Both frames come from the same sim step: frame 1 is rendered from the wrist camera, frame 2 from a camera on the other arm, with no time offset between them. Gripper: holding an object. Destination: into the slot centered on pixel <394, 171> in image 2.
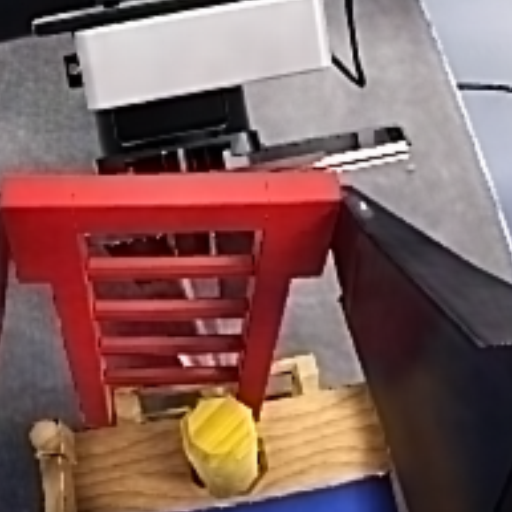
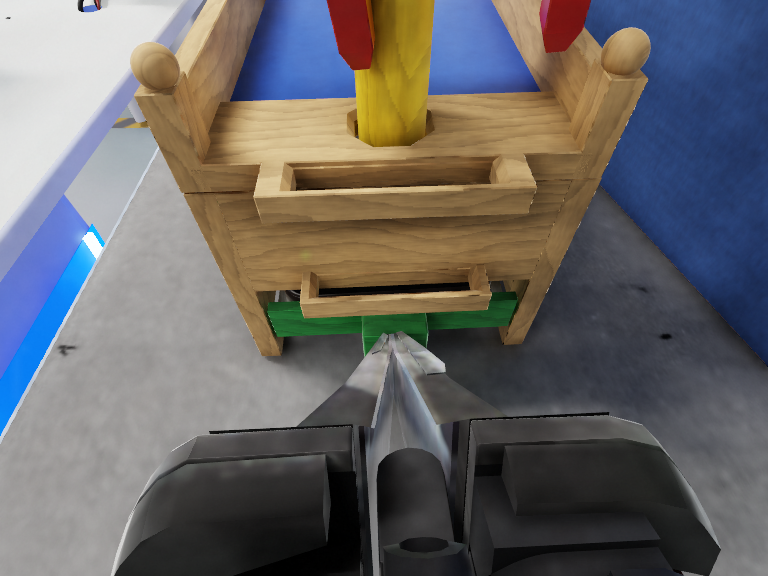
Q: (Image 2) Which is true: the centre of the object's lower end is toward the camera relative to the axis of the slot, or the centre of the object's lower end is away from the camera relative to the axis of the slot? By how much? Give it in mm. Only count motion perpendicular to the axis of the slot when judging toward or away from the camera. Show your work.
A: Image 2: lower end at (455, 56), slot at (394, 171)
Image 1: lower end at (171, 420), slot at (216, 394)
Let g be the gap along the axis, d the offset away from image 2's camera, and s the offset to the right in image 2
s ≈ 11.4 mm
In image 2 it looks 22.9 mm out along the axis: 0.8 g + 0.59 d - 0.04 s = 22.9
In image 1 it looks -4.5 mm out along the axis: 0.24 g - 0.95 d + 0.19 s = -4.5
Solving: g = 20.2 mm, d = 12.1 mm
Answer: away, 12.1 mm

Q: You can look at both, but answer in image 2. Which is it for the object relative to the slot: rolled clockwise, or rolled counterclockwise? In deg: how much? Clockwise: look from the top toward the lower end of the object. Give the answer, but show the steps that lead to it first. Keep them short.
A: Across its lower end, its midline runs from (350, 65) to (567, 46)
Matched to the slot, that would run from (350, 73) to (564, 38)
So it's rolled about 6° clockwise
Answer: clockwise, 6 degrees

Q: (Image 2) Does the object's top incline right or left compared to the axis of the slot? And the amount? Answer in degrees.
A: left, 6 degrees

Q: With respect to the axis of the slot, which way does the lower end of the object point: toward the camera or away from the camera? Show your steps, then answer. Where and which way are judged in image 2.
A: If it were straight, the object would be seen about 67° from end-on
It's seen about 56° from end-on
Its top leans 67 - 56 = 11° toward the camera, so its lower end points away from the camera
Answer: away

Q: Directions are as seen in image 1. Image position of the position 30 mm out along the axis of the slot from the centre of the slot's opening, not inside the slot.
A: (210, 367)

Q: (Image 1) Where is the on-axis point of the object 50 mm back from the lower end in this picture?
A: (171, 334)

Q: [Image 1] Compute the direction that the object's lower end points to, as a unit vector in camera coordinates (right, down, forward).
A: [-0.01, 0.71, 0.71]

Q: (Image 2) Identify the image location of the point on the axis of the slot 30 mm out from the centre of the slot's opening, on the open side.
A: (396, 25)

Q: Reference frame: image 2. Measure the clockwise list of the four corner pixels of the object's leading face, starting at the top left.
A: (351, 58), (565, 38), (568, 53), (349, 73)

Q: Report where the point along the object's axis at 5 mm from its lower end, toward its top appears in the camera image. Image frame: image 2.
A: (455, 32)

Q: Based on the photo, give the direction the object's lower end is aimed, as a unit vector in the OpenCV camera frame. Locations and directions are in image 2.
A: [0.13, 0.47, 0.87]

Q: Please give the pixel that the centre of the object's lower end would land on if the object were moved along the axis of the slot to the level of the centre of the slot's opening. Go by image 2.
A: (445, 143)

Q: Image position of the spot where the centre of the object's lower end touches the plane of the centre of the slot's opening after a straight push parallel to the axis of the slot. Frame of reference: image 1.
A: (178, 434)

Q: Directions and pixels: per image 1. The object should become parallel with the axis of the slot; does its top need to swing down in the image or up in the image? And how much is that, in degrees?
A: down, 10 degrees

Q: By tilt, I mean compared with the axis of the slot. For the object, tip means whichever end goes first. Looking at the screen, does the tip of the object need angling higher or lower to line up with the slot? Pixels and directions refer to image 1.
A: Higher
